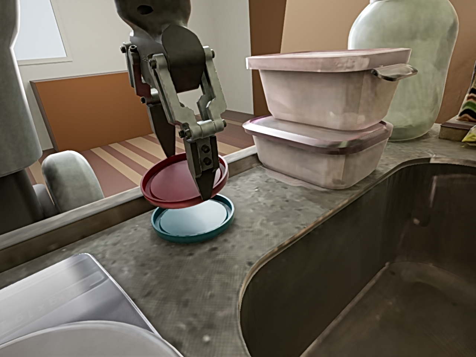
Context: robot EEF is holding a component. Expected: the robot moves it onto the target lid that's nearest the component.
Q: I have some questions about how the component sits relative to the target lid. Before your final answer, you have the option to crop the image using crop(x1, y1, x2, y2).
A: crop(140, 120, 290, 270)
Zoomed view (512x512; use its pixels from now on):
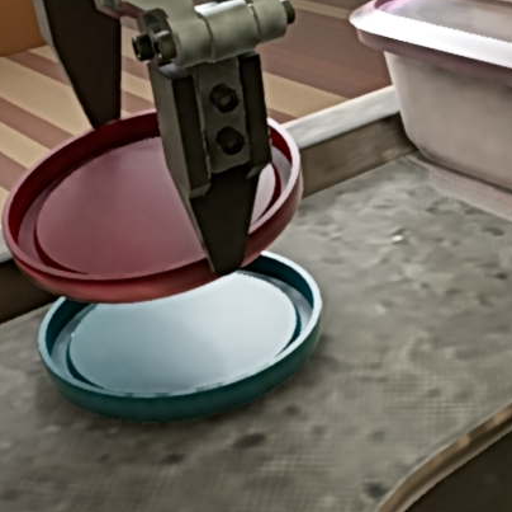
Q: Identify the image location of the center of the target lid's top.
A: (181, 311)
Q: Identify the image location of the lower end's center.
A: (159, 207)
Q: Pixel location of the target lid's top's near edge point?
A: (195, 393)
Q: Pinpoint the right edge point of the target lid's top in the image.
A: (319, 287)
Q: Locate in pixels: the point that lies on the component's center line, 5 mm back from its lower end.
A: (154, 193)
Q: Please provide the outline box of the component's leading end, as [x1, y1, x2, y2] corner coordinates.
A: [14, 130, 302, 307]
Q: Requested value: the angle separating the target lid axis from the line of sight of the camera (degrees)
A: 59 degrees
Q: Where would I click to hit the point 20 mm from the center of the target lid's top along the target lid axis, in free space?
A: (172, 250)
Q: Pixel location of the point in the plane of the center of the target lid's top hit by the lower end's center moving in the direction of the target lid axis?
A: (175, 311)
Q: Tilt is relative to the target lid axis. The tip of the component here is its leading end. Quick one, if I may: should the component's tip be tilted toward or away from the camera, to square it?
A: Toward
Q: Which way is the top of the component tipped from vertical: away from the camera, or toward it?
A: toward
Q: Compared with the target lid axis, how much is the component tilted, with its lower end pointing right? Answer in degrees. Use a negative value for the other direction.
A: 6
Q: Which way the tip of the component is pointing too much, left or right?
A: It points too much to the right.
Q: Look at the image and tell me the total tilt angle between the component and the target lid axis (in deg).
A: 11 degrees
